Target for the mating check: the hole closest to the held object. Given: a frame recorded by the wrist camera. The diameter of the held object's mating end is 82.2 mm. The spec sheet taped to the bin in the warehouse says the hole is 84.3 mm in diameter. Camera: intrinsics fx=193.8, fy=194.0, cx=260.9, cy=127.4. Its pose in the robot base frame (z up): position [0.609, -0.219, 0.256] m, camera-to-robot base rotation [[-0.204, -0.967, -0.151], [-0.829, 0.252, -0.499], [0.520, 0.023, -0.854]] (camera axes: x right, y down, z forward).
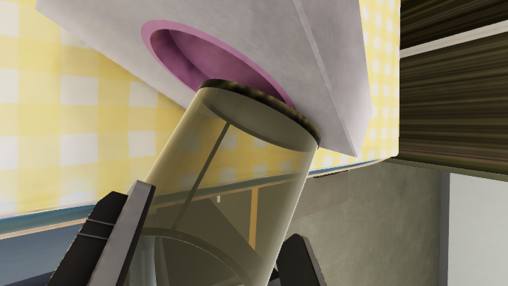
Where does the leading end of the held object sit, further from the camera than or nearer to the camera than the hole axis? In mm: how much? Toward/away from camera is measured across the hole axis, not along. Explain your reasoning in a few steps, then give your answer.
Leading end at [259, 118], hole at [222, 88]
Gap along the axis ≈ 2.4 mm
Pushed straight in, it lands at [260, 114]
Its miss has a component of 4.5 px further from the camera
Scale that way ≈ 0.49 px/mm
Offset = 4.5 / 0.49 = 9.2 mm
=> 9.2 mm further
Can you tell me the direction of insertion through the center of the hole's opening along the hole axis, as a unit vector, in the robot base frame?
[0.72, -0.69, 0.00]
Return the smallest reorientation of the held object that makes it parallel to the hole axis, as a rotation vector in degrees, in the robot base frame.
[0, 0, -1]
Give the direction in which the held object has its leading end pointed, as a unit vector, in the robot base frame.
[0.73, -0.68, -0.01]
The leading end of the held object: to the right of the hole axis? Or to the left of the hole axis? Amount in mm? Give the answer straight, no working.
28.3 mm right
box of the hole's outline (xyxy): [150, 29, 289, 124]
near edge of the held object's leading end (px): [280, 100]
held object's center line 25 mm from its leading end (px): [242, 153]
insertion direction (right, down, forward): [0.43, -0.87, 0.24]
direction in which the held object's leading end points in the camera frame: [0.41, -0.88, 0.24]
